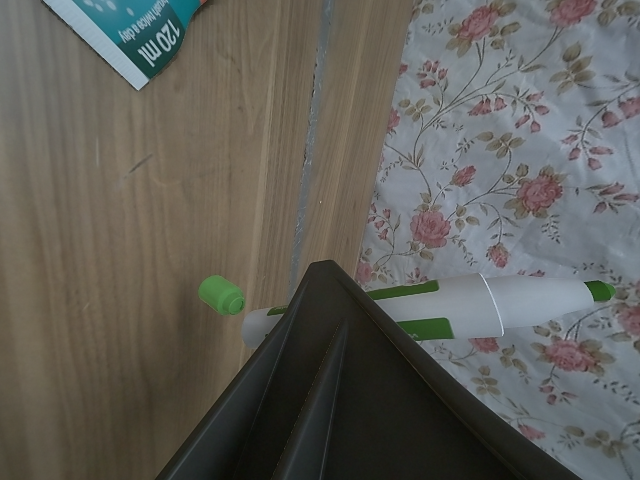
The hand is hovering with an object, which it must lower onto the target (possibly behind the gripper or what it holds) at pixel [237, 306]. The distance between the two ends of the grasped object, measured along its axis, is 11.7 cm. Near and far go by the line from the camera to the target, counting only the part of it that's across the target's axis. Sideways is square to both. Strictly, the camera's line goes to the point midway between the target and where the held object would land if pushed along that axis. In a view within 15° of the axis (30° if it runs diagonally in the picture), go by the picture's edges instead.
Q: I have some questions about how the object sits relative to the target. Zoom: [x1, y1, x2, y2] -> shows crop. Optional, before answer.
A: [190, 260, 310, 380]
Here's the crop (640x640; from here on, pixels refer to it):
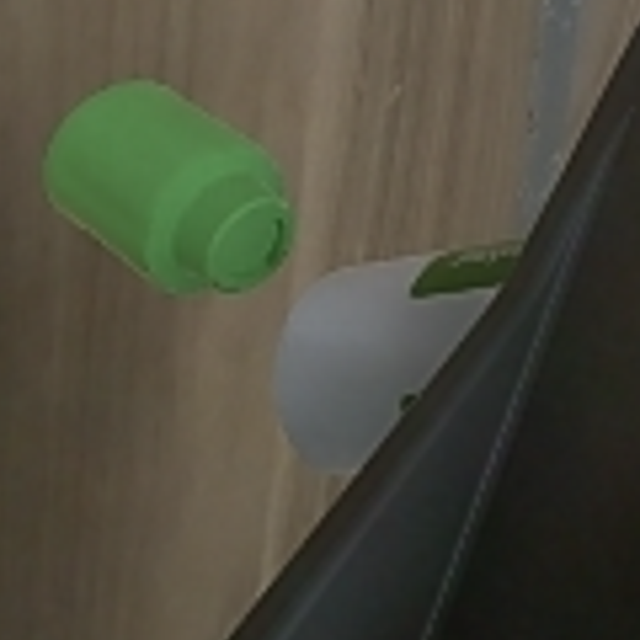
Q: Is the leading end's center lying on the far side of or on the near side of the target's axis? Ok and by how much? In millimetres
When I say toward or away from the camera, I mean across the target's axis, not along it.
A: Near side, 4.4 mm
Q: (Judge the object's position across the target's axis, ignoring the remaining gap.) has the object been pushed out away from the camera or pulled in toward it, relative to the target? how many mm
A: pulled in toward the camera, 4.4 mm
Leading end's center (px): [346, 368]
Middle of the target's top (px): [255, 247]
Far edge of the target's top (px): [283, 268]
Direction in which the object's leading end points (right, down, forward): [-0.86, 0.26, 0.44]
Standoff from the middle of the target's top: 22.6 mm
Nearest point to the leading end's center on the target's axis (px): [396, 347]
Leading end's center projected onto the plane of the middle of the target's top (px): [204, 261]
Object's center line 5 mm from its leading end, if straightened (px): [382, 395]
